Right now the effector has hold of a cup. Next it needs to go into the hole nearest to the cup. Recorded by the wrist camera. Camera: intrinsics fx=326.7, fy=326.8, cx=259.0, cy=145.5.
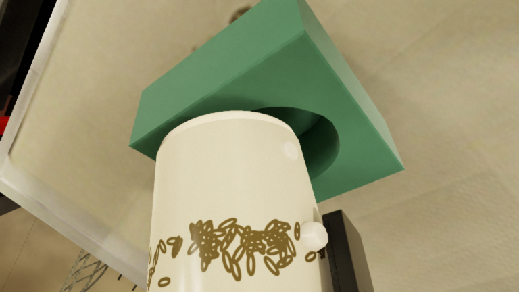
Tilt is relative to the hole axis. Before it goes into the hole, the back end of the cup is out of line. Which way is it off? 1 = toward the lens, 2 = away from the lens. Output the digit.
2
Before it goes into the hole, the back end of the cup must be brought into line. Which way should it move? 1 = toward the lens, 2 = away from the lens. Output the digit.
1
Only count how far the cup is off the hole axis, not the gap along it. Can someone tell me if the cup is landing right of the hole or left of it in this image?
It's landing left of it.
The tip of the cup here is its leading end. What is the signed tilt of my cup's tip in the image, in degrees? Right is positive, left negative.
-4°
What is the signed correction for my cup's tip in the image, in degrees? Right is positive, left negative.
4°
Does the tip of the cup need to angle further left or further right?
Further right
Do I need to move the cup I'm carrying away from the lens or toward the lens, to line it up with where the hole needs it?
I need to move it away from the lens.
